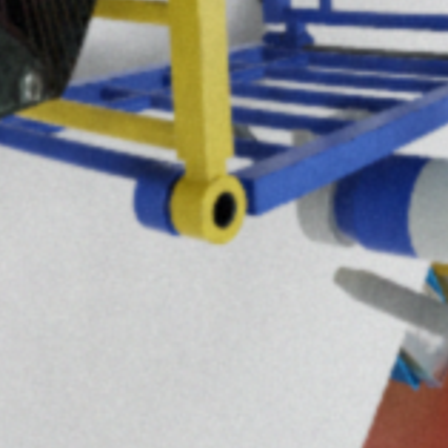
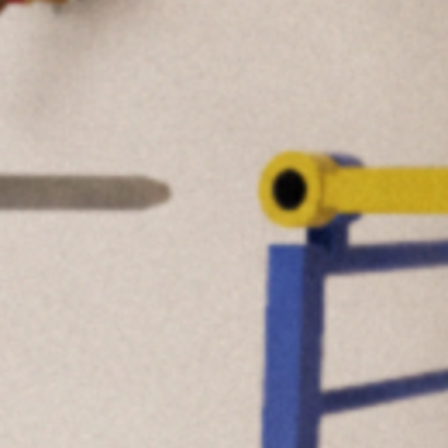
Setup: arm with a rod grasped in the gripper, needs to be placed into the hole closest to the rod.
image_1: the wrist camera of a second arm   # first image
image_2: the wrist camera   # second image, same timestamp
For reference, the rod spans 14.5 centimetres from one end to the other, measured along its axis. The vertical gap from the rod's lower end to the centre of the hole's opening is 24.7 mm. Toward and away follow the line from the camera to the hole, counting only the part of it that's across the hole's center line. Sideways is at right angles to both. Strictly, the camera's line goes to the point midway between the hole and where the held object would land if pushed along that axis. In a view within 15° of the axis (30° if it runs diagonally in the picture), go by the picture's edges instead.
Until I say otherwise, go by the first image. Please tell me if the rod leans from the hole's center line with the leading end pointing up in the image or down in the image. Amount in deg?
12.9 degrees up

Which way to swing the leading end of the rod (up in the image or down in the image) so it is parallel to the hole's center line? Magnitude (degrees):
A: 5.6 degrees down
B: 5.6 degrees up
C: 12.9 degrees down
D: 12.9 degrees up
C

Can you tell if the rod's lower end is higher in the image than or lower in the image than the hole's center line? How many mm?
8 mm lower

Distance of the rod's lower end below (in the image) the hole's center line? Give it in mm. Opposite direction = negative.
8
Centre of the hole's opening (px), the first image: (224, 210)
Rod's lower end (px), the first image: (338, 275)
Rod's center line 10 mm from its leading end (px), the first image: (386, 296)
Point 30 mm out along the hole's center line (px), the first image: (360, 235)
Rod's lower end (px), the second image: (165, 193)
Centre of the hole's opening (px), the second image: (289, 189)
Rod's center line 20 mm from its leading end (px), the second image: (69, 192)
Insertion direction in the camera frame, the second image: [0.71, -0.09, 0.70]
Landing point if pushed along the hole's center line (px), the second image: (248, 192)
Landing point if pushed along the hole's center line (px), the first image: (229, 251)

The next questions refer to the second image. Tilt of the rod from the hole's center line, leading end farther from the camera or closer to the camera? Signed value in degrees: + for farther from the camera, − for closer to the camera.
-14.0
